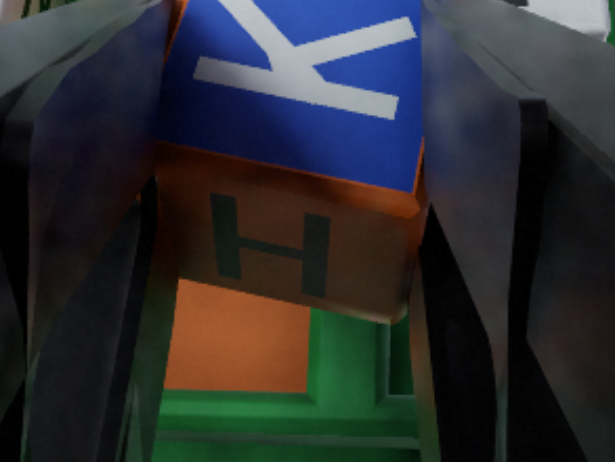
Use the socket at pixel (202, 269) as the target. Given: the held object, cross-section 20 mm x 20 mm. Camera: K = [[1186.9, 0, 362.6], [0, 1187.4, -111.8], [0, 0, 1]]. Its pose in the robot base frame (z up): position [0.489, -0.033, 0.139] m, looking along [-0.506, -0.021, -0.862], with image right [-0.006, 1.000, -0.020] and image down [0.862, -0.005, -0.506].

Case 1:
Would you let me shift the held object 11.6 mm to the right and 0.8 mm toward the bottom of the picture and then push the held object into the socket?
Not yet. That move goes the wrong way. Swing the held object's back end 4° to the left and 10° toward the bottom of the picture, pivoting on its leading end. Roll it 10° anticlockwise, as seen from its back end. Shift the held object 11.6 mm to the left and 0.8 mm toward the bottom of the picture. Then guide it straight in.

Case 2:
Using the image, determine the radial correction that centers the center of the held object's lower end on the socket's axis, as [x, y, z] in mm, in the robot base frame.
[0.8, -11.6, 0.0]

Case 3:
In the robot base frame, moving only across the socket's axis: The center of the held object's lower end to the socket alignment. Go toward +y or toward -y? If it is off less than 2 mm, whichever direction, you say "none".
-y

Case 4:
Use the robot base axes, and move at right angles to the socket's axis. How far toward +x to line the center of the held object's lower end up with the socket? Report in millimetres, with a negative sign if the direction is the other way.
0.8

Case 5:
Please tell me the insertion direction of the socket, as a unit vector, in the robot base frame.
[0.00, 0.00, -1.00]

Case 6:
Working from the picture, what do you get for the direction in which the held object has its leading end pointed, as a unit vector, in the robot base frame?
[0.17, -0.07, -0.98]

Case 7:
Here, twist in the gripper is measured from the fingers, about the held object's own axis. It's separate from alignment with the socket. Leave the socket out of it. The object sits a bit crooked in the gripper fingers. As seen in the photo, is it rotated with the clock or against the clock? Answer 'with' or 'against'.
with

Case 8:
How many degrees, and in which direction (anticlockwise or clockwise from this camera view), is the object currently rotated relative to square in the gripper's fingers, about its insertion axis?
12°, clockwise

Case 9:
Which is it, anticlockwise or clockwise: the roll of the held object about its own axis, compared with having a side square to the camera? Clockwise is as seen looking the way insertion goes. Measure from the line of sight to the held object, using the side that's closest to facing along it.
clockwise
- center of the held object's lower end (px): (302, 183)
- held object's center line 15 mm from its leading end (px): (305, 86)
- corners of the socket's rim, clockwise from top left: (101, 152), (325, 156), (314, 400), (67, 393)
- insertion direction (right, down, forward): [0.02, 0.51, 0.86]
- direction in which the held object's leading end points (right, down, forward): [-0.05, 0.65, 0.76]
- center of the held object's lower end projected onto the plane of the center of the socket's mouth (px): (319, 261)
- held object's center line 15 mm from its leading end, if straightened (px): (288, 120)
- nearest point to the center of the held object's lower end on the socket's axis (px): (157, 193)
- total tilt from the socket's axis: 11°
